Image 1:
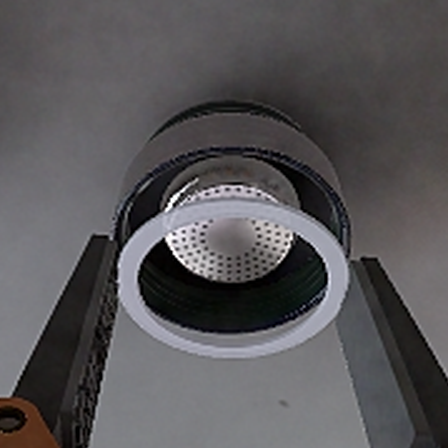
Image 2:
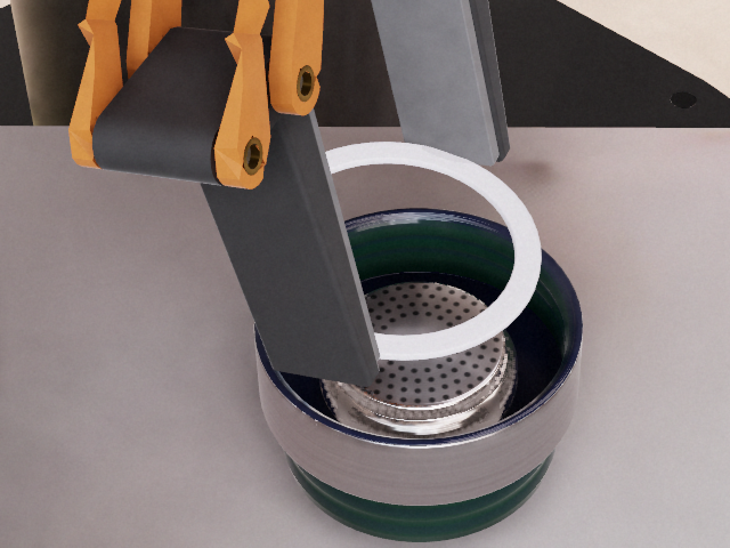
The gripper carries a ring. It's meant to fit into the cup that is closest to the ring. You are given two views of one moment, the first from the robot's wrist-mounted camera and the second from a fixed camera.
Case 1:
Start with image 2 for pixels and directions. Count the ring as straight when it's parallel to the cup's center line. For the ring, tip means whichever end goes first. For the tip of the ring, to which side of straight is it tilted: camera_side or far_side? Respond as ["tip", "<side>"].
["tip", "far_side"]

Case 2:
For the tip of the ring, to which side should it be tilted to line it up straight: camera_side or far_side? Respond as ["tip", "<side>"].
["tip", "camera_side"]

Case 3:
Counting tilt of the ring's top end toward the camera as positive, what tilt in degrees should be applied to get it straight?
-2.8°

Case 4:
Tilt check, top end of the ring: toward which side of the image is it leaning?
Right

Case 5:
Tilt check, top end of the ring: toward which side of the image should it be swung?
Left

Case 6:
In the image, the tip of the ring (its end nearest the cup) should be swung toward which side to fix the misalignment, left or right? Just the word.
right

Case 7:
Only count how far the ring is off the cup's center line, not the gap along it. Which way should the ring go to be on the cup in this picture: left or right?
right

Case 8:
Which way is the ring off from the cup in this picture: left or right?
left

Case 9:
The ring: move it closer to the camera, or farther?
Closer

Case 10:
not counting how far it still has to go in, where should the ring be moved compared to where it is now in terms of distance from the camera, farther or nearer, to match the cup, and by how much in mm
nearer, 1.4 mm
